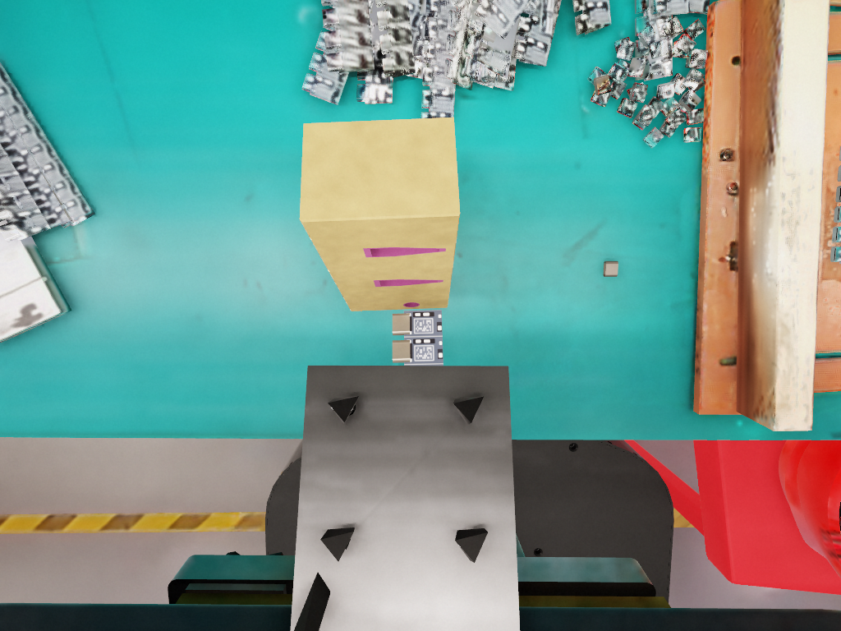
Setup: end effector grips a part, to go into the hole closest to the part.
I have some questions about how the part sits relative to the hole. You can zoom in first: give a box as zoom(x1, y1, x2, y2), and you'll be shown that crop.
zoom(350, 260, 470, 380)
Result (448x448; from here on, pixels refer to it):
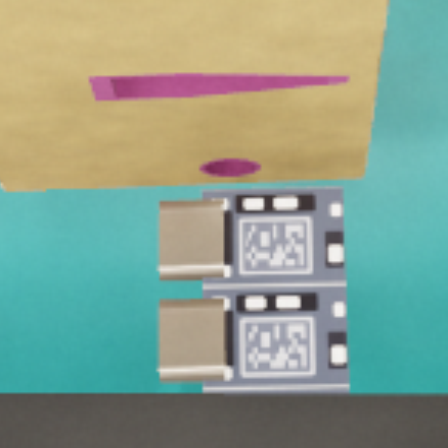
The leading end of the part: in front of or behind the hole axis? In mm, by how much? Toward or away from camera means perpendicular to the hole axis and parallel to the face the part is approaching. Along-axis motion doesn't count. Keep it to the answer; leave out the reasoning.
behind, 2 mm
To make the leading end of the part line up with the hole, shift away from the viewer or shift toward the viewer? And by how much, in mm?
toward, 2 mm
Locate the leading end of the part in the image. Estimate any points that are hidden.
[251, 189]
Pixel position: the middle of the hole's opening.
[220, 84]
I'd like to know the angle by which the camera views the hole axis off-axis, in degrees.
69.9°
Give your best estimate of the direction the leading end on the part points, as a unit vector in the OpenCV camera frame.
[-0.03, -0.96, 0.28]
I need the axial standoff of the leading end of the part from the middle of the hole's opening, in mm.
11 mm
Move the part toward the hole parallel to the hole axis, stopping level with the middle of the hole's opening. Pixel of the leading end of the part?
[247, 88]
